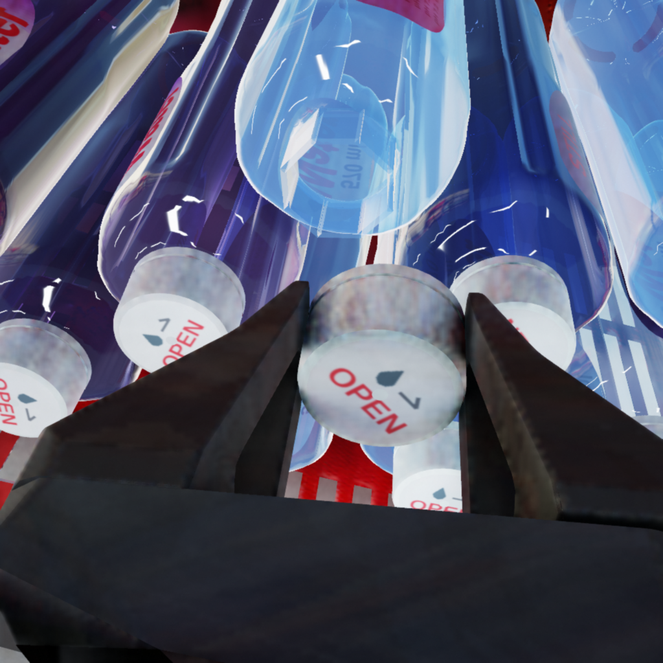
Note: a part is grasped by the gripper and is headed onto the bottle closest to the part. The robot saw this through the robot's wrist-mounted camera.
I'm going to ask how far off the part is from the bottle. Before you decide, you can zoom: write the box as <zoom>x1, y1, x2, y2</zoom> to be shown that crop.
<zoom>180, 0, 550, 370</zoom>
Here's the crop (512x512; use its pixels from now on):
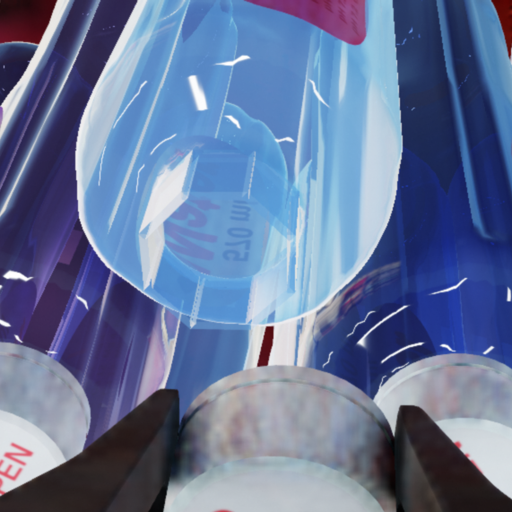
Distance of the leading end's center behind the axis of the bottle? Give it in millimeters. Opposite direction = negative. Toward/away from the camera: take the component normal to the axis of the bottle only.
12.7
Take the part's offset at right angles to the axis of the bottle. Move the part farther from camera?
No
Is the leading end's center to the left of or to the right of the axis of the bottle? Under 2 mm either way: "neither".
right
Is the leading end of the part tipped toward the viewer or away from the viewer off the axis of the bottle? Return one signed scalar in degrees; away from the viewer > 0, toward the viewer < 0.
-1
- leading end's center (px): [285, 452]
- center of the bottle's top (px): [217, 264]
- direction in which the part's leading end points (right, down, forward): [0.11, -0.65, 0.75]
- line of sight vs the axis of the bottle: 30°
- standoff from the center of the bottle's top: 29.4 mm
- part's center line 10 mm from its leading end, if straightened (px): [281, 497]
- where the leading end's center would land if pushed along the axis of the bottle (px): [294, 341]
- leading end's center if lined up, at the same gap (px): [197, 369]
